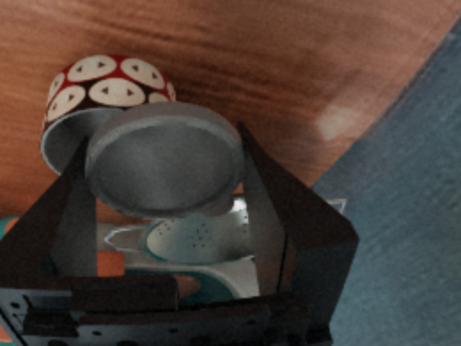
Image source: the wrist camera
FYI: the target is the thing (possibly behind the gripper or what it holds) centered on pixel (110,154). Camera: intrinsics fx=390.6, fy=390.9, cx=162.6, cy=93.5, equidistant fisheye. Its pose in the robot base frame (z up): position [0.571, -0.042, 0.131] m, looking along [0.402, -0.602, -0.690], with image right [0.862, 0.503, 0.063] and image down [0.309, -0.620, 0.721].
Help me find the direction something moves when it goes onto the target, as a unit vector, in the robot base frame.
[0.00, 0.00, -1.00]
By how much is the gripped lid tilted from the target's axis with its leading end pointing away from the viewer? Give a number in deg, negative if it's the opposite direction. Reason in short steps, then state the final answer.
Leading end at (165, 160)
10 mm back along its center line: (166, 178)
If it were straight, that would be at (166, 180)
The difference has a component of 1.6 px toward the viewer
At about 1.26 px/mm, that's 1.6 / 1.26 = 1.3 mm
Its back end leans asin(1.3 / 10) = 7° that way, so its leading end points away from the viewer
So: 7
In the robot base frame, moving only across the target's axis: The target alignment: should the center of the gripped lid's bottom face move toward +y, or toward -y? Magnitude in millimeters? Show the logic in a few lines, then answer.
Move to the right ≈ -23.6 mm, along [0.88, 0.47, 0.00]
Move away from the viewer ≈ 2.9 mm, along [0.47, -0.88, 0.00]
y: -23.6 × 0.47 + 2.9 × -0.88 = -13.6 mm
So: 13.6 mm -y
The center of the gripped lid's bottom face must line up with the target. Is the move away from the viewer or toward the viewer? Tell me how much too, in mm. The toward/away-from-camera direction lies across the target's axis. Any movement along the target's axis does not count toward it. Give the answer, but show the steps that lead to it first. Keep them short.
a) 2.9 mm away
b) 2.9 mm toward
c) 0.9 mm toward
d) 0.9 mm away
Leading end at (165, 160), target at (110, 154)
Gap along the axis ≈ 5.9 mm
Pushed straight on, it lands at (164, 149)
Its miss has a component of 3.8 px toward the viewer
Scale that way ≈ 1.32 px/mm
Offset = 3.8 / 1.32 = 2.9 mm
So: a
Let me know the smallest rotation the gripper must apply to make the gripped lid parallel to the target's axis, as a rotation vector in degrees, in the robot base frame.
[6, 4, 0]
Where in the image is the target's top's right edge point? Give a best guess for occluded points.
(182, 152)
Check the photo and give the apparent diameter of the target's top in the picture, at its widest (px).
142
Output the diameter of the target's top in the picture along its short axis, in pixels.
83
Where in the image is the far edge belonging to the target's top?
(114, 190)
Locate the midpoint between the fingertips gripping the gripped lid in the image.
(166, 139)
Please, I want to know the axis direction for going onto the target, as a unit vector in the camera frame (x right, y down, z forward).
[-0.06, -0.72, 0.69]
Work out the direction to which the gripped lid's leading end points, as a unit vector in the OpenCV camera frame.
[-0.05, -0.63, 0.78]
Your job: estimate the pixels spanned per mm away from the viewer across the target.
1.3
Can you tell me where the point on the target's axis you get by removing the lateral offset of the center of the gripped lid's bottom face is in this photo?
(110, 165)
